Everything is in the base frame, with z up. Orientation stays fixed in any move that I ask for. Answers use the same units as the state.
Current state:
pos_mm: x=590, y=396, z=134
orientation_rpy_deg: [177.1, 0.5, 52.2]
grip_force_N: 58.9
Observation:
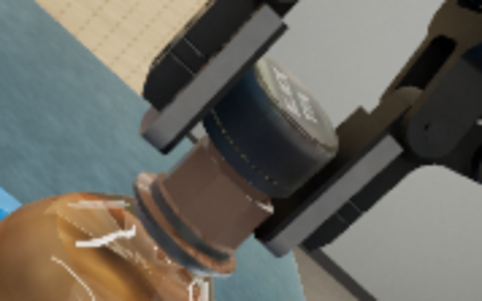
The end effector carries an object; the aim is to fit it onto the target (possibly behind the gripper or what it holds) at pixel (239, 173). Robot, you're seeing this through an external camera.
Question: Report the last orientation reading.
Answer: [177.1, 0.5, 52.2]

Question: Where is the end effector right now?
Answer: x=590, y=396, z=134

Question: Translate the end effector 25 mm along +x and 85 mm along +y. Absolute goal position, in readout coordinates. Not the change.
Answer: x=615, y=481, z=134
